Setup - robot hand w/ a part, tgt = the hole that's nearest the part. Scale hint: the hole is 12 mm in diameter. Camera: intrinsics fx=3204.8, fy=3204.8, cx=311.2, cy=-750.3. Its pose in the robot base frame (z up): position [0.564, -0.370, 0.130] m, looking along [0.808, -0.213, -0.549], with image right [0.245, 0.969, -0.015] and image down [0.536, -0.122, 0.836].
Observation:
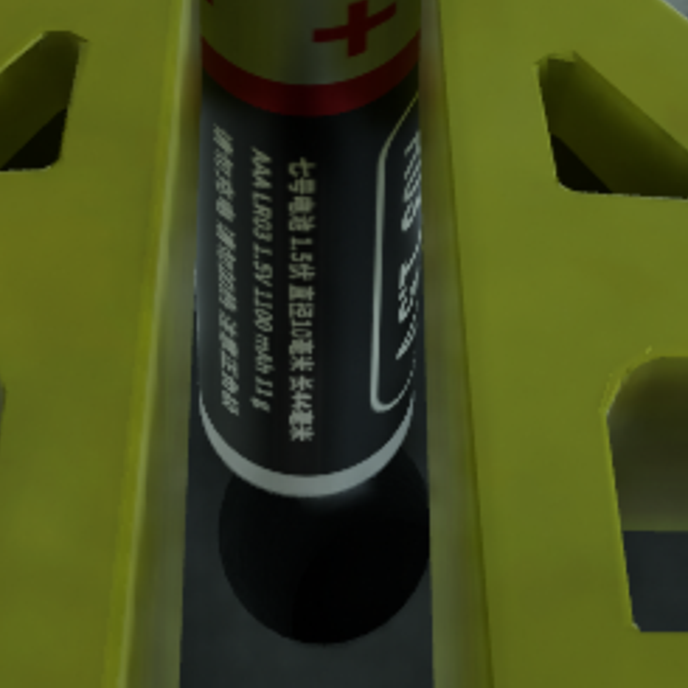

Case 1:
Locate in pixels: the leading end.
(306, 405)
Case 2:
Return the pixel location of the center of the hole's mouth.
(324, 527)
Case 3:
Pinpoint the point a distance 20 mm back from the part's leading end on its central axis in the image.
(307, 173)
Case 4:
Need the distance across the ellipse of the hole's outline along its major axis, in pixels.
230
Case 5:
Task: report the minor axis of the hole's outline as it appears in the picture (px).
213
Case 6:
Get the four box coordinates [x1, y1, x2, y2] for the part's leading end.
[200, 308, 412, 507]
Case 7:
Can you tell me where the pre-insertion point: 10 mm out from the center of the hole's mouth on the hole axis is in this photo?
(297, 486)
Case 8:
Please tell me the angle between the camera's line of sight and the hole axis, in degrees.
14.3
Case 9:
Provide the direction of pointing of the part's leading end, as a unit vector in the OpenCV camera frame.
[0.00, 0.75, 0.66]
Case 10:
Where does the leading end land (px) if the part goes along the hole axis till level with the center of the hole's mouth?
(381, 530)
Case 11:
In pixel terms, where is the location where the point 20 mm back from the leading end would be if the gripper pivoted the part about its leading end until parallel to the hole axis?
(237, 289)
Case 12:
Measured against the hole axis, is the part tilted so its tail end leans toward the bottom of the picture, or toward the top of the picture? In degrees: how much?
14.9 degrees up
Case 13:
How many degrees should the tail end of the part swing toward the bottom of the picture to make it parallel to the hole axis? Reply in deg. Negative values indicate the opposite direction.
14.9
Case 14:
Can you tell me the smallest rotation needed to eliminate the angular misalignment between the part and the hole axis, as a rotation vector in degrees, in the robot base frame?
[1, 15, 8]
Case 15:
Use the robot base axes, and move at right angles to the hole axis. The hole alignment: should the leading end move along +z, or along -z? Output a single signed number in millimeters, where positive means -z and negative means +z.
0.2
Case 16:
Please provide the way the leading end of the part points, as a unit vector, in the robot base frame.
[0.94, -0.24, 0.26]
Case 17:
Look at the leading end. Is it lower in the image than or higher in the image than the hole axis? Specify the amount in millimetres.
0.2 mm lower
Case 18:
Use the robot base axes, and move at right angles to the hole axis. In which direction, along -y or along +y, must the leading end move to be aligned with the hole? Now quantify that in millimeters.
3.1 mm -y
